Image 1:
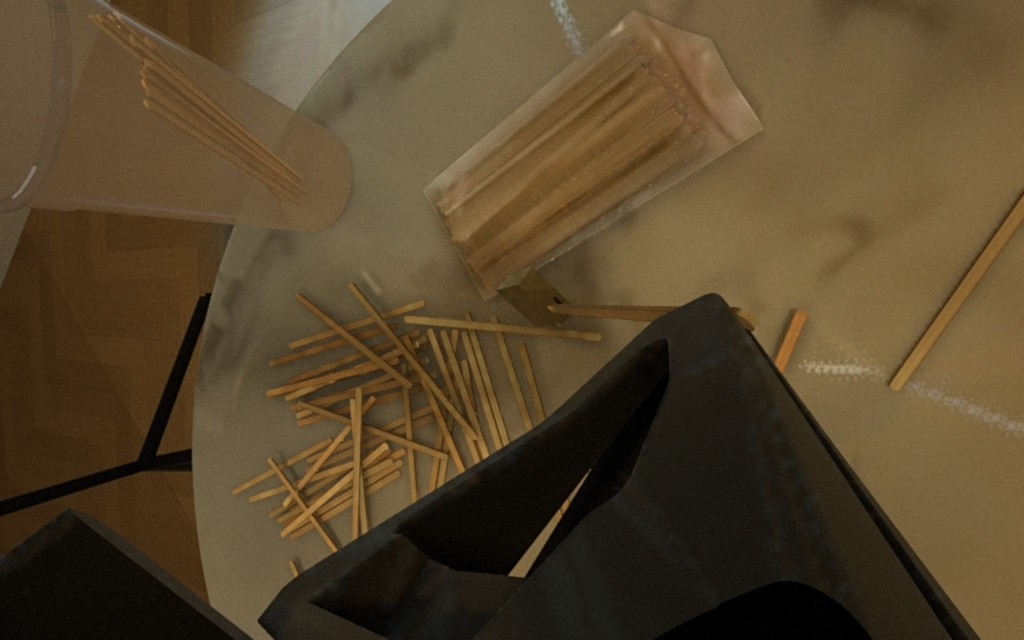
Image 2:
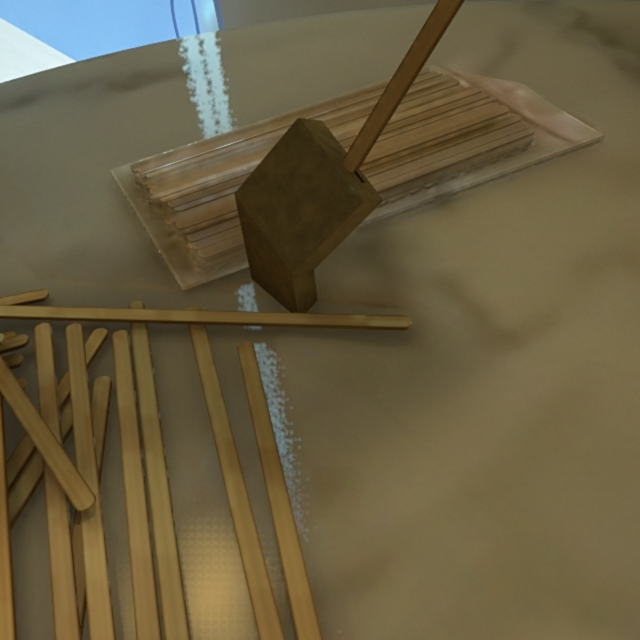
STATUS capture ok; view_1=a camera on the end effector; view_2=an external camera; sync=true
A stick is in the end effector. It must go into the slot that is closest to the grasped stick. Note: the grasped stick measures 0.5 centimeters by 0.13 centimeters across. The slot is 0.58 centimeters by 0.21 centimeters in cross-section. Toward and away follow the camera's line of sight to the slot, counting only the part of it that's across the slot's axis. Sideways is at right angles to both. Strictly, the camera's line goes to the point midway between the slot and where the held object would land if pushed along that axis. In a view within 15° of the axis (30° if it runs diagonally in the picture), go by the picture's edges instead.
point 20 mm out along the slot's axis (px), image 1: (579, 298)
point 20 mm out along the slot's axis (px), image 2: (407, 122)
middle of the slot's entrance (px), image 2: (357, 175)

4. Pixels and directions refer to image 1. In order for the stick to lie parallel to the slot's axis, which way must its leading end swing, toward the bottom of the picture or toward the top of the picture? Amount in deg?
down, 2°
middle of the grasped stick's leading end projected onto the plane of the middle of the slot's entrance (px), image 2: (345, 171)
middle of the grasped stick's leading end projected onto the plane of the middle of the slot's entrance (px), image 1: (549, 308)

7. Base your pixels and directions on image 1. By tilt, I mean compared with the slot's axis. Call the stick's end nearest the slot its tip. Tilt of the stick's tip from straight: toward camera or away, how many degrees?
Away, 13°

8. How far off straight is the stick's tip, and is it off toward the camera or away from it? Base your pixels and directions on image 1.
13°, away from the camera
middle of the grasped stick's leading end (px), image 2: (347, 169)
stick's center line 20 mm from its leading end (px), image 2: (385, 108)
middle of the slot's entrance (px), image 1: (557, 301)
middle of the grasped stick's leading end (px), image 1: (550, 308)

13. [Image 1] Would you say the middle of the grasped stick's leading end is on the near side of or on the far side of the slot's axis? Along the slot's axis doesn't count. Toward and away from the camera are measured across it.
near side
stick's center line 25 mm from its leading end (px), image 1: (565, 309)
